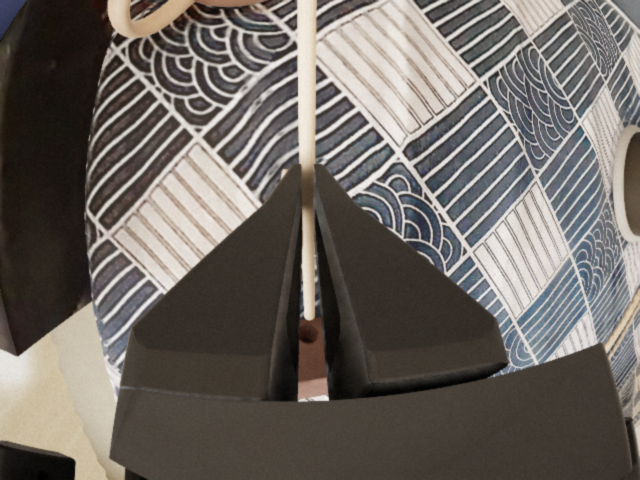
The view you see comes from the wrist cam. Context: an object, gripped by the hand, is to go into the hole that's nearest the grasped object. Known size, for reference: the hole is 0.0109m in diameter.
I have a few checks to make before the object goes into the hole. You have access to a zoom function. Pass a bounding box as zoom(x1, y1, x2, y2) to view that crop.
zoom(240, 270, 340, 370)
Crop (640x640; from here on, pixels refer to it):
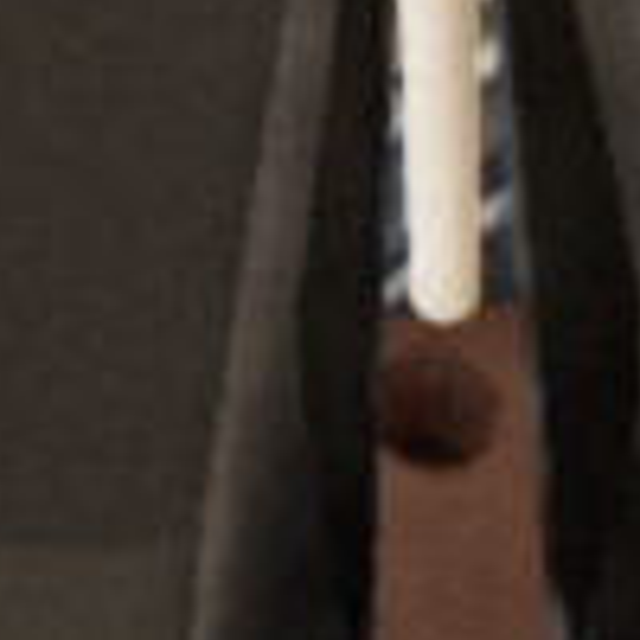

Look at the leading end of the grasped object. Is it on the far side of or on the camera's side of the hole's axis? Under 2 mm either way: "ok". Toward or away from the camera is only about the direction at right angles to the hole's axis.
Far side

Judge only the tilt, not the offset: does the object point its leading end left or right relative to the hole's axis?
Right

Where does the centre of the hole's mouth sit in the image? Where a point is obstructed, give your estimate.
[433, 408]

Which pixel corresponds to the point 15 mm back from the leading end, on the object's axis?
[442, 173]

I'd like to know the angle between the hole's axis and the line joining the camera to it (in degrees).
34

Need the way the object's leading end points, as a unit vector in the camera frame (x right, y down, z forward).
[-0.01, 0.78, 0.62]

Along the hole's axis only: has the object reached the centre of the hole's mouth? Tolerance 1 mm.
No

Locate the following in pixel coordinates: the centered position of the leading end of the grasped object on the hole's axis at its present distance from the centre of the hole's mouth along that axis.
[441, 375]

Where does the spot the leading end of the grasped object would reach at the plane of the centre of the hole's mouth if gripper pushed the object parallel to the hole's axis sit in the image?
[436, 333]
